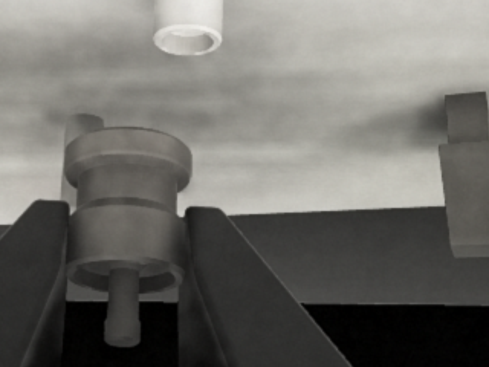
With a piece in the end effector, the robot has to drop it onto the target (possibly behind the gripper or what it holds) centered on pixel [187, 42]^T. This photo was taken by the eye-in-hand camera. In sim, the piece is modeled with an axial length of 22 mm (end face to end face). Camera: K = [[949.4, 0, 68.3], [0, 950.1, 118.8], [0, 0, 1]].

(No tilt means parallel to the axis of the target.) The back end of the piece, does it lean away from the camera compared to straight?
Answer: No

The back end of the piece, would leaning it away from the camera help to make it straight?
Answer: Yes

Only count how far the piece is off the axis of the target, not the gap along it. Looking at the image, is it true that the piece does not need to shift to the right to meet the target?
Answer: No

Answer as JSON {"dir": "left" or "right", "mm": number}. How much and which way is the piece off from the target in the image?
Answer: {"dir": "left", "mm": 6.5}
